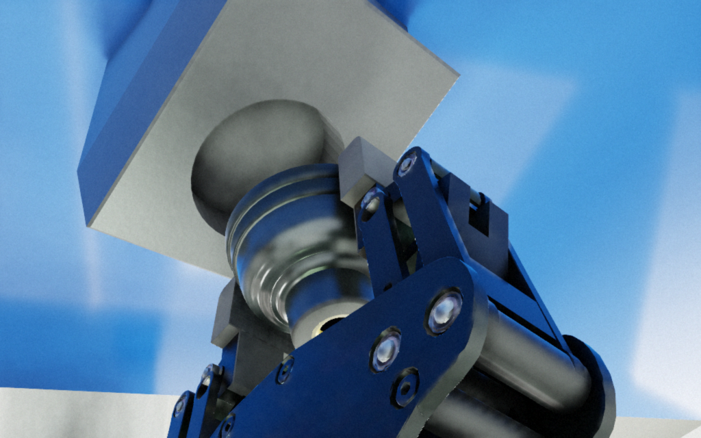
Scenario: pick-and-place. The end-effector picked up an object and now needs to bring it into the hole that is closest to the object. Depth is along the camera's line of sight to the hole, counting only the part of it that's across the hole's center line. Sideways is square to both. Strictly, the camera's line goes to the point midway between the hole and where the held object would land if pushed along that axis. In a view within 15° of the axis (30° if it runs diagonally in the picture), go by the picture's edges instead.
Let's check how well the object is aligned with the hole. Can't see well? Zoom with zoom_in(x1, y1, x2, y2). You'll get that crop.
zoom_in(110, 40, 470, 400)
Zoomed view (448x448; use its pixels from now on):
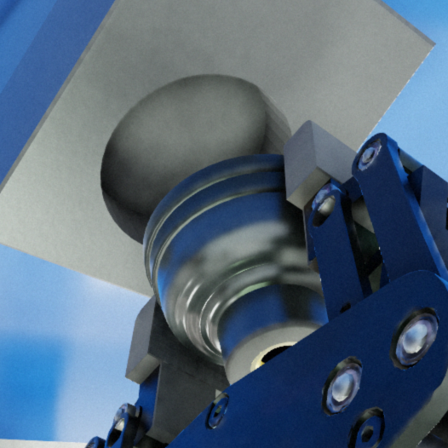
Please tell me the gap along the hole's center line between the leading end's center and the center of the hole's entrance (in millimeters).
31.2
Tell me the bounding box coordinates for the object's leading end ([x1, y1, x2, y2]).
[142, 151, 355, 314]
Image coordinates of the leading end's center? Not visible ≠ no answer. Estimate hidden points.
[251, 239]
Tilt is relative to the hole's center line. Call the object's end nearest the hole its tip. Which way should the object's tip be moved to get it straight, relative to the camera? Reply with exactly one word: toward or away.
away
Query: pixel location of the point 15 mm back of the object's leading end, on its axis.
[266, 294]
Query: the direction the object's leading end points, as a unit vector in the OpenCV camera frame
[-0.22, -0.65, 0.73]
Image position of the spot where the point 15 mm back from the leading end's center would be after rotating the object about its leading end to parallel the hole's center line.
[281, 283]
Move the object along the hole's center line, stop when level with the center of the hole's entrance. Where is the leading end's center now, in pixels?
[202, 165]
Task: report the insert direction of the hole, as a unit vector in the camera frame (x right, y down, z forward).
[-0.40, -0.51, 0.77]
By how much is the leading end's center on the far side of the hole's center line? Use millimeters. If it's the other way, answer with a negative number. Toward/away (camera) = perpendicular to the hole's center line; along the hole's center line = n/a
-0.6
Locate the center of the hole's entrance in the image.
[201, 168]
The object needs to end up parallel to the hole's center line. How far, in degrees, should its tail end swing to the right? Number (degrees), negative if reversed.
13
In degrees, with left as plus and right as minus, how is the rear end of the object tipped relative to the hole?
+13°
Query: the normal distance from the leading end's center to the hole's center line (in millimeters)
0.8
